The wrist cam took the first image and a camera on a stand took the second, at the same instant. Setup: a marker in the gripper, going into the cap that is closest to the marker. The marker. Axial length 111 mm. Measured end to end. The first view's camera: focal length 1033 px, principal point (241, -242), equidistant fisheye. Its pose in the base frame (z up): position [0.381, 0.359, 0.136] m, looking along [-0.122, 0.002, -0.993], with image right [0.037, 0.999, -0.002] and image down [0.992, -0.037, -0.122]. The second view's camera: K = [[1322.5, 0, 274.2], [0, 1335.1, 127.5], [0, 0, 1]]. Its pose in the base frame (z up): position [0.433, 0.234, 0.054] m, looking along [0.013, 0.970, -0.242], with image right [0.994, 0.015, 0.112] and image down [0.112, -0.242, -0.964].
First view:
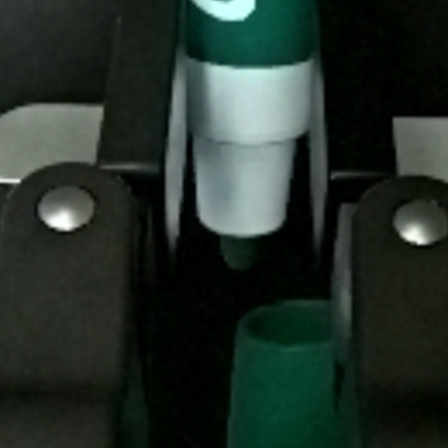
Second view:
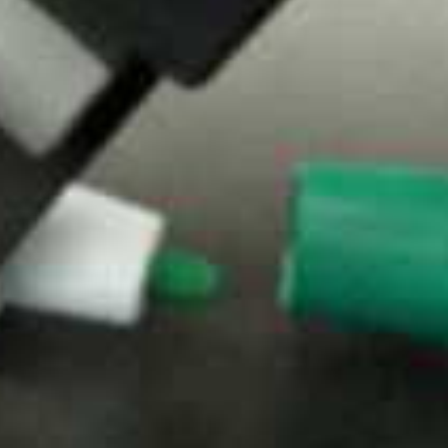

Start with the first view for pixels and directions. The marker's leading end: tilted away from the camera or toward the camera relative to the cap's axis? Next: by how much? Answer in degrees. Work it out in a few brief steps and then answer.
If it were straight, the marker would be seen about 69° from end-on
It's seen about 61° from end-on
Its rear end leans 69 - 61 = 8° toward the camera, so its leading end points away from the camera
Answer: 8° away
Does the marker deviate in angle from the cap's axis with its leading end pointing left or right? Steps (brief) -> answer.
Leading end at (240, 265)
30 mm back along its center line: (247, 51)
If it were straight, that would be at (229, 44)
The difference has a component of 18.1 px right
At about 8.09 px/mm, that's 18.1 / 8.09 = 2.2 mm
Its rear end leans asin(2.2 / 30) = 4° that way, so its leading end points left
Answer: Left
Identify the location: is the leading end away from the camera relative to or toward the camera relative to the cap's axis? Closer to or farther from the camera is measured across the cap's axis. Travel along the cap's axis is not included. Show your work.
The first view: leading end at (240, 265), cap at (300, 321)
The second view: leading end at (217, 290), cap at (291, 237)
Let g be the gap along the axis, d the offset away from the first view's camera, and s the offset to the right in the first view
s ≈ -7.4 mm
In the first view it looks 7.8 mm out along the axis: 0.91 g + 0.41 d + 0.01 s = 7.8
In the second view it looks 5.9 mm across the axis (down is positive): 0.95 d - 0.33 s = 5.9
Solving: g = 7.0 mm, d = 3.6 mm
Answer: Away
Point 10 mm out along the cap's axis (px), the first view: (297, 251)
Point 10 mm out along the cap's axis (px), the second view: (196, 226)
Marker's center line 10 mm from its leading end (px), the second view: (120, 263)
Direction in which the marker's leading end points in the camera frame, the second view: [0.97, 0.26, -0.02]
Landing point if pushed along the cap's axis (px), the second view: (287, 297)
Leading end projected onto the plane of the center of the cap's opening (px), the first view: (242, 313)
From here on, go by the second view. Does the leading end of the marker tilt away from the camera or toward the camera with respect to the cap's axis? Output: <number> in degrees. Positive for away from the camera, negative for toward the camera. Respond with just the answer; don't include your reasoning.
-1
